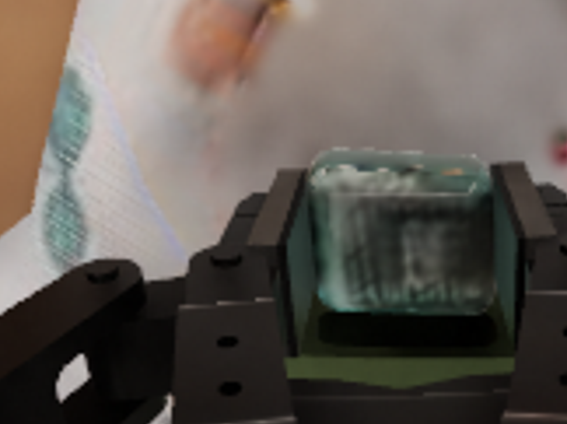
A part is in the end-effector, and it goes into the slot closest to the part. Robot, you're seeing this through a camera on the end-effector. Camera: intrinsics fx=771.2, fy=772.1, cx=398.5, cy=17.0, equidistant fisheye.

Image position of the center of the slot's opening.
[406, 328]

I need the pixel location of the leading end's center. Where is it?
[405, 301]

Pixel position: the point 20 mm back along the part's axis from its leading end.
[408, 214]

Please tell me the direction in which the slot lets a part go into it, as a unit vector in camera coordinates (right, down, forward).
[-0.02, 1.00, 0.05]

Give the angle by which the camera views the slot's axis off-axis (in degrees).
64

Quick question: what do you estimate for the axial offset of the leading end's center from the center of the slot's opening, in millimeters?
6

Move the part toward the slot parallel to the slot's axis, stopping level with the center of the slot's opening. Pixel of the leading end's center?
[405, 327]

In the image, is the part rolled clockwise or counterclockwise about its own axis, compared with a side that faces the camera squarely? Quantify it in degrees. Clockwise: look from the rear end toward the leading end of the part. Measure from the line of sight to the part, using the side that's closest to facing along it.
0°

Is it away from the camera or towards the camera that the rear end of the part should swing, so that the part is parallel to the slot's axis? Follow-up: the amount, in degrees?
6° away

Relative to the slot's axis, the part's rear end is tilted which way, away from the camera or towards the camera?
towards
